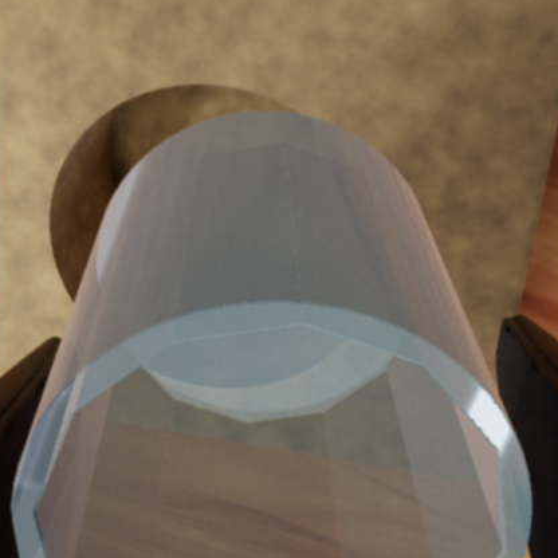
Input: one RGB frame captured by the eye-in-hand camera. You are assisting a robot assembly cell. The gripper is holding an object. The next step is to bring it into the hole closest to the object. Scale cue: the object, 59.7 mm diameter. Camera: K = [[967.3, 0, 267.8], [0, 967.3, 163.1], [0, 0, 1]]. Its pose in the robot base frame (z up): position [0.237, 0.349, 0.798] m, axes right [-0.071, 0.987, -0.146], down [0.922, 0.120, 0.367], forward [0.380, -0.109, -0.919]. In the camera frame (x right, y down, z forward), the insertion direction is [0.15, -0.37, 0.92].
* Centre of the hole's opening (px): [211, 245]
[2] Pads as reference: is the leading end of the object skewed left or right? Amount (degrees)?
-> 0°
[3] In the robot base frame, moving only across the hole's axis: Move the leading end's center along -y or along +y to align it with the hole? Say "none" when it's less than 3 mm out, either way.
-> -y
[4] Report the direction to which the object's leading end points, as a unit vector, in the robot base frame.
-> [0.03, -0.16, -0.99]
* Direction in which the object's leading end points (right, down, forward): [-0.02, -0.35, 0.93]
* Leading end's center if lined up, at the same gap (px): [201, 267]
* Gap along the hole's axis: 8.7 mm
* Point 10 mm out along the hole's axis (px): [200, 270]
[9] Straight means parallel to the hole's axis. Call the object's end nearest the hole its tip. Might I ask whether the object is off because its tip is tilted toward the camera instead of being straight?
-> No
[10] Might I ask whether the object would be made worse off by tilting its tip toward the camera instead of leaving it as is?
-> No
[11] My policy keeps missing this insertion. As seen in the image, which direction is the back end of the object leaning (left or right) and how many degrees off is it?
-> Right, 9 degrees
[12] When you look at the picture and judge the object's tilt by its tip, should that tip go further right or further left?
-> The tip should go further right.
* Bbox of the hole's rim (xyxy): [49, 84, 380, 387]
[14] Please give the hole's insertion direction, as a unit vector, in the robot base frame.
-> [0.00, 0.00, -1.00]
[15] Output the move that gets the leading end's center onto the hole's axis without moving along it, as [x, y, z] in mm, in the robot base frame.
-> [1.1, -11.3, 0.0]
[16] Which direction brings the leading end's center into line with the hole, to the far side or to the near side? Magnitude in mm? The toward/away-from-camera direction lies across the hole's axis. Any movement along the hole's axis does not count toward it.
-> 4.1 mm to the far side
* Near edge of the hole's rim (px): [266, 96]
